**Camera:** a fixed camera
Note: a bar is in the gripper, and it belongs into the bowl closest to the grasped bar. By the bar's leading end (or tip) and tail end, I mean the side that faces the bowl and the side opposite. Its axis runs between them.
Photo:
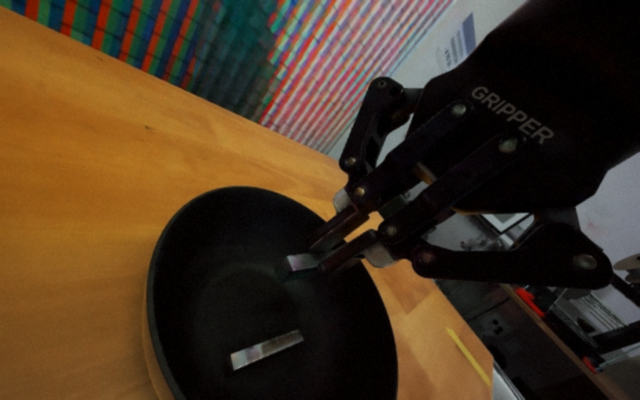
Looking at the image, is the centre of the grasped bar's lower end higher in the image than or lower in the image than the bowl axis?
Higher
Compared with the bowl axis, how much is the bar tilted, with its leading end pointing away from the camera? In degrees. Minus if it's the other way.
4.3
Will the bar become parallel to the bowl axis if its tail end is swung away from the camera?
Yes
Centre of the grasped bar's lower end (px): (312, 268)
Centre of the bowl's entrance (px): (304, 277)
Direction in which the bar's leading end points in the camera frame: [-0.60, 0.66, 0.46]
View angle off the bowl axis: 50.8°
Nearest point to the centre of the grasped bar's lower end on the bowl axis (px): (313, 268)
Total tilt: 4.3°
